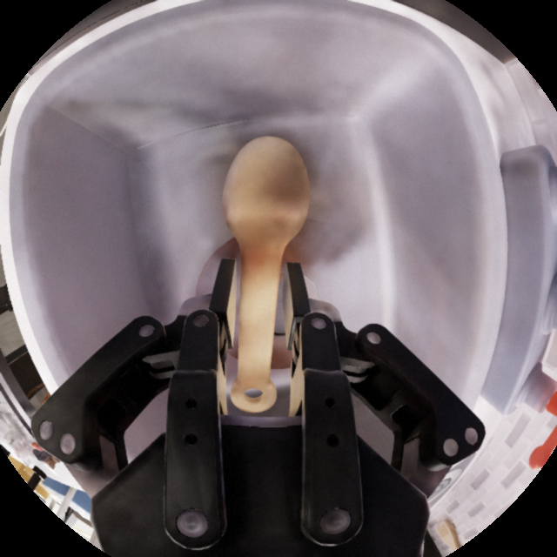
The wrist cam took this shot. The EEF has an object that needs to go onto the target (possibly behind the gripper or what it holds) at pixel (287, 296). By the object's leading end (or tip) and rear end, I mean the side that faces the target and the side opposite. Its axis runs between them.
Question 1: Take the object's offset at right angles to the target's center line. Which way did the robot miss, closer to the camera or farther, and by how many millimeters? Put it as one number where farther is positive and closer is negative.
-10 mm
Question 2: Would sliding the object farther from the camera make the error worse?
No
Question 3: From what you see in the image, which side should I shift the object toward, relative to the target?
The right
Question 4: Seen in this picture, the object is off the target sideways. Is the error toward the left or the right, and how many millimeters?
Toward the left, 16 mm
